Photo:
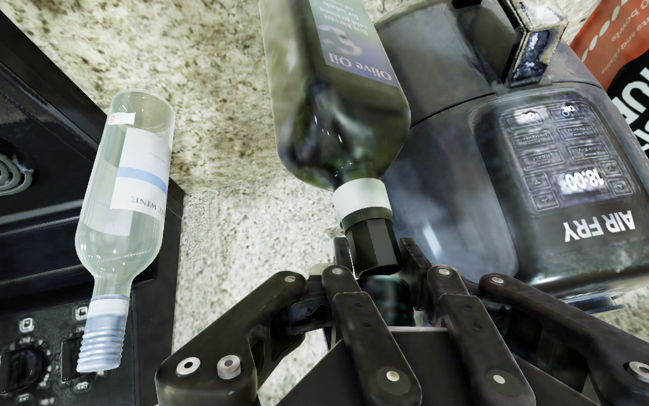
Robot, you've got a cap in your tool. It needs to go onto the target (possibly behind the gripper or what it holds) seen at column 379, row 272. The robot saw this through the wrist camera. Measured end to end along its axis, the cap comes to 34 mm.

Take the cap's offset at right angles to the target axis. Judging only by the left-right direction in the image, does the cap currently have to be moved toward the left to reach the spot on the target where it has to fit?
No
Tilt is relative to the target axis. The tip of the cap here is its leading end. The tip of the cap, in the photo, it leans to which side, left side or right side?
right
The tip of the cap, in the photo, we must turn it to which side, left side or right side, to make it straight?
left
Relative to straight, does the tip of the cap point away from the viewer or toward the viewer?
away
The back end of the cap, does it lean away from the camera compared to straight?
No
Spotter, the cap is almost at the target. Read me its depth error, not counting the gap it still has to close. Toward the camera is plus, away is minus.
+4.7 mm
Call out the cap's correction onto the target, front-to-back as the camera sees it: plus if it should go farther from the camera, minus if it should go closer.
+4.7 mm
